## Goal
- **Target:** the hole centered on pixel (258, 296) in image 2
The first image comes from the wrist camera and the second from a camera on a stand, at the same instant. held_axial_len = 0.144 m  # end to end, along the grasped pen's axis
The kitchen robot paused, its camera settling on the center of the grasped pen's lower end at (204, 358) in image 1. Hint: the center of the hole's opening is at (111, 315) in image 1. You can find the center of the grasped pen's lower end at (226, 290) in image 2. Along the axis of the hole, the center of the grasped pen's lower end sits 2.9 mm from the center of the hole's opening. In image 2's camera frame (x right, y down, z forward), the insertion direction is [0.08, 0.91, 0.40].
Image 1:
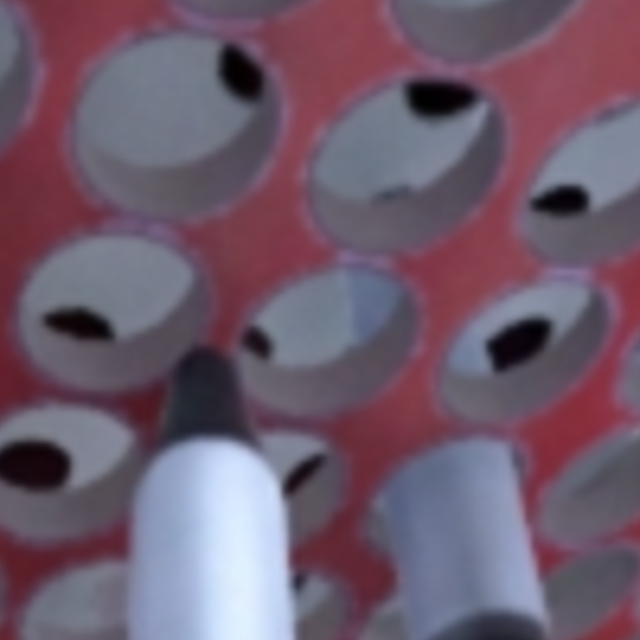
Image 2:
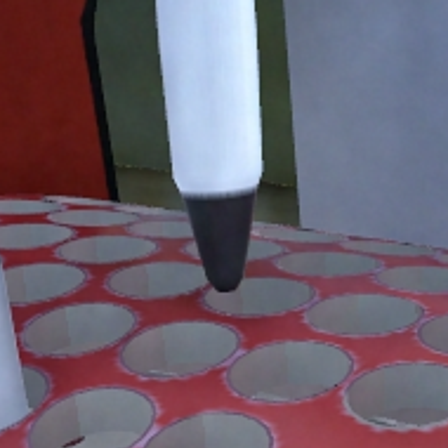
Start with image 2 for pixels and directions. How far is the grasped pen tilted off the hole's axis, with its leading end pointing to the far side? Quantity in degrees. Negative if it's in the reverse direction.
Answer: -6
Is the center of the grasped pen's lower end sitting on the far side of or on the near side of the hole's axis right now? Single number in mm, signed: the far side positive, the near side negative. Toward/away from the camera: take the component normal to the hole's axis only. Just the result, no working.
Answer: -5.3
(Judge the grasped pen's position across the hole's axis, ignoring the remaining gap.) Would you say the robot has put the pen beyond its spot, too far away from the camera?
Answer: No
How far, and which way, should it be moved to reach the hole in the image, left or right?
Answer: 3.6 mm right
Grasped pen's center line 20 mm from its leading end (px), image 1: (209, 581)
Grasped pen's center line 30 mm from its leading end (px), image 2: (206, 22)
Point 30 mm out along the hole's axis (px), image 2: (240, 41)
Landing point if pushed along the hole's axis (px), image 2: (228, 313)
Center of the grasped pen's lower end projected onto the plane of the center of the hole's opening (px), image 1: (199, 329)
